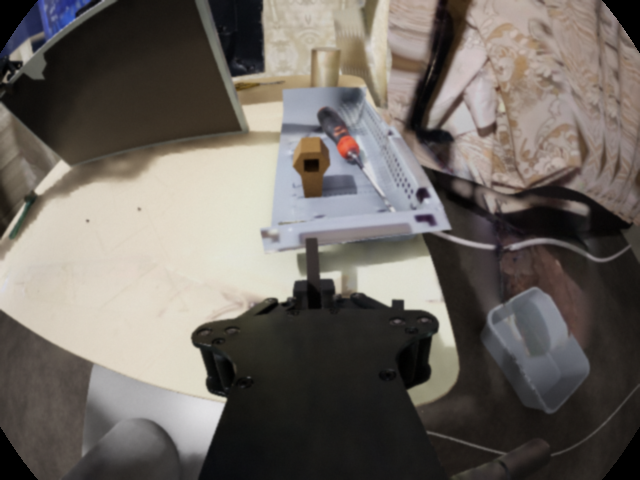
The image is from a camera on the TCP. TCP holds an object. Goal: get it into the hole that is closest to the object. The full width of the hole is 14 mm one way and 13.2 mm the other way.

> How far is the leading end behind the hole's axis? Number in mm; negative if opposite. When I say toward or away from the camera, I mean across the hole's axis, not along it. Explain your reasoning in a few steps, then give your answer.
Leading end at (311, 241), hole at (311, 165)
Gap along the axis ≈ 81.0 mm
Pushed straight in, it lands at (311, 169)
Its miss has a component of 3.7 px away from the viewer
Scale that way ≈ 0.92 px/mm
Offset = 3.7 / 0.92 = 4.0 mm
So: +4.0
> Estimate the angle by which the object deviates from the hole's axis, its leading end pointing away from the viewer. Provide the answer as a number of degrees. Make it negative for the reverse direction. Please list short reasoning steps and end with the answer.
If it were straight, the object would be seen about 51° from end-on
It's seen about 60° from end-on
Its tail end leans 60 - 51 = 9° away from the viewer, so its leading end points toward the viewer
So: -9
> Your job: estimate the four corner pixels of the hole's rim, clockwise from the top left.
(303, 159), (318, 158), (319, 172), (304, 172)
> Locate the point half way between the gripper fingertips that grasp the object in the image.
(314, 293)
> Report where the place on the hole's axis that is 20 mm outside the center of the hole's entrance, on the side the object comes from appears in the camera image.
(311, 179)
